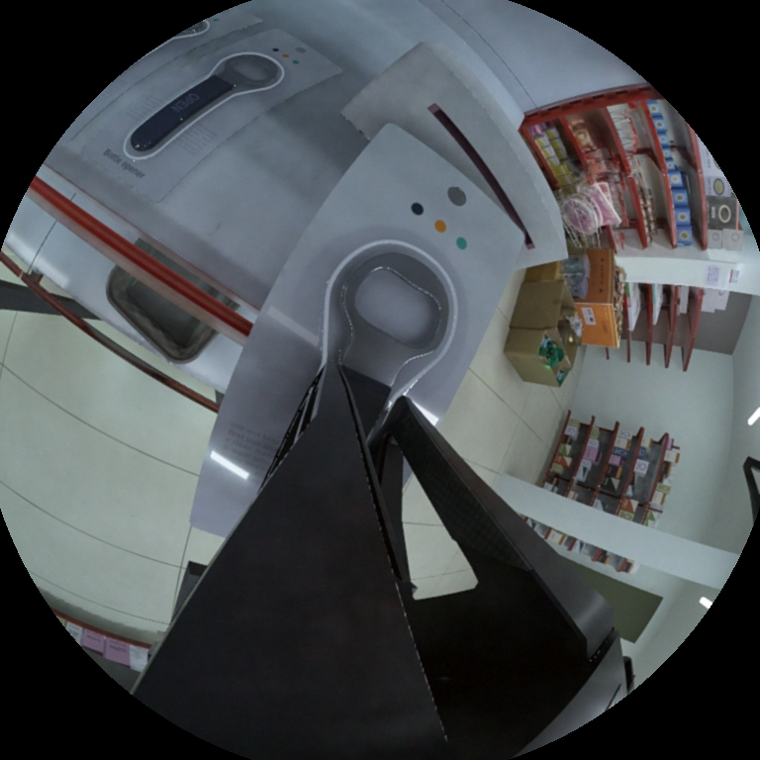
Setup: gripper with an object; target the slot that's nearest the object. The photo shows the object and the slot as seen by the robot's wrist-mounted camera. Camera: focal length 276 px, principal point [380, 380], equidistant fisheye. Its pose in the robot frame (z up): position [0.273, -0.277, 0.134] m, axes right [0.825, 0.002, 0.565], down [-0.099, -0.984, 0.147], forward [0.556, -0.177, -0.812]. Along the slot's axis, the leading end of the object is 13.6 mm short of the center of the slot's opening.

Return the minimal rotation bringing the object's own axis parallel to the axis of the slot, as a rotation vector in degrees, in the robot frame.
[-18, 10, -8]

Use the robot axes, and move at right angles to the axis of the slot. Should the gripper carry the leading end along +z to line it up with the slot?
Yes

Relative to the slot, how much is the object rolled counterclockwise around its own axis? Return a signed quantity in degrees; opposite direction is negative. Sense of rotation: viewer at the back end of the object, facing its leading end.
11

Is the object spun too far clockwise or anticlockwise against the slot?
anticlockwise

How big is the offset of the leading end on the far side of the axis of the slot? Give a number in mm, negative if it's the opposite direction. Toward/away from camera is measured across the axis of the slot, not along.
-4.5

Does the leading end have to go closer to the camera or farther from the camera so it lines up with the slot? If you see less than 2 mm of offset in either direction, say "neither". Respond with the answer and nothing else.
Farther

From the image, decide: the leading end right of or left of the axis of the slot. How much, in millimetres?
10.1 mm left

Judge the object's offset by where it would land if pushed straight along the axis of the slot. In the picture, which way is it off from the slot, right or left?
left

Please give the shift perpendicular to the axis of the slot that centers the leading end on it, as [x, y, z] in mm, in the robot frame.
[8.9, -5.0, 4.0]

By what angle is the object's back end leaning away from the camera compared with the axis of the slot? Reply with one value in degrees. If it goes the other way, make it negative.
20

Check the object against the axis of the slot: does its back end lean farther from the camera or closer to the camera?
Farther
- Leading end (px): [466, 178]
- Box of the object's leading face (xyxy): [389, 122, 525, 235]
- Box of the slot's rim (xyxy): [432, 108, 533, 245]
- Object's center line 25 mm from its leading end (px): [442, 222]
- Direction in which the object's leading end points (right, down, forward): [0.45, -0.89, -0.05]
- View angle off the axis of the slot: 25°
